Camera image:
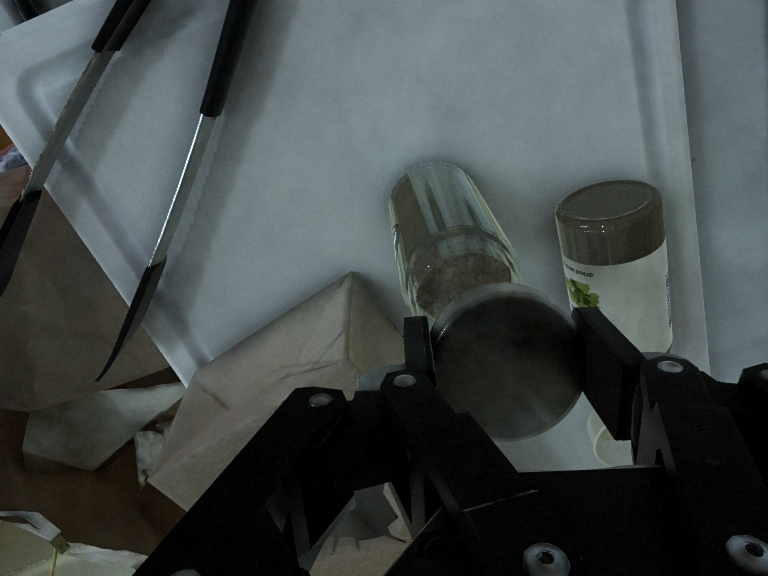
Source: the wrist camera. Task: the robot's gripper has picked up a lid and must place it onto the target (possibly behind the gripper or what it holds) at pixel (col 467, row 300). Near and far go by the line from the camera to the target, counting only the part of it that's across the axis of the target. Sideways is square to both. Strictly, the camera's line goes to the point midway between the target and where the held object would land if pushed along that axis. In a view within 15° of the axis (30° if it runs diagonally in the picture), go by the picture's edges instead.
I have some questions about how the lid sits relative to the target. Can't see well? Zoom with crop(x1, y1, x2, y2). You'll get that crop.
crop(240, 170, 570, 500)
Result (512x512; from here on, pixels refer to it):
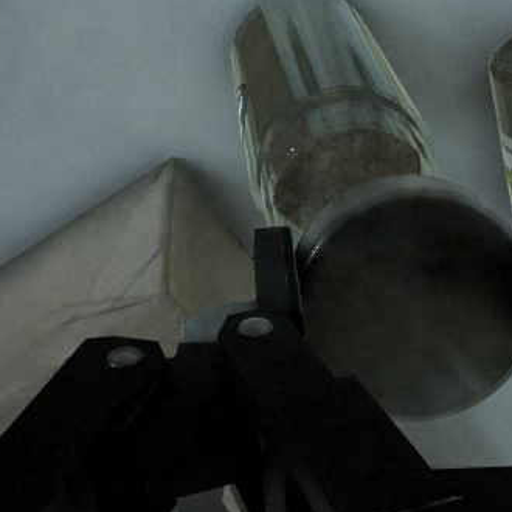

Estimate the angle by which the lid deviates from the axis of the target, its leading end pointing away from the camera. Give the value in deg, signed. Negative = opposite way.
19

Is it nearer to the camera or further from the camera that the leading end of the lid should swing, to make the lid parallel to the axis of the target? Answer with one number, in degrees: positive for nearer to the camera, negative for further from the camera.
19

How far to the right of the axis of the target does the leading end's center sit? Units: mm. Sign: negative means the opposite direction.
3.3

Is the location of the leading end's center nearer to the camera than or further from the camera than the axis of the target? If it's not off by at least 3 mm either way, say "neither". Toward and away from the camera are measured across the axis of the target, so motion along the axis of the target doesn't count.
further

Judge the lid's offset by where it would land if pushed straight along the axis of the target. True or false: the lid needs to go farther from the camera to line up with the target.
False
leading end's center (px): (403, 287)
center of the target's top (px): (353, 202)
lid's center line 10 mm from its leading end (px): (413, 303)
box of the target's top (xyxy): [264, 121, 441, 275]
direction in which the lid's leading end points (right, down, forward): [0.01, -0.18, 0.98]
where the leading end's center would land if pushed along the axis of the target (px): (375, 216)
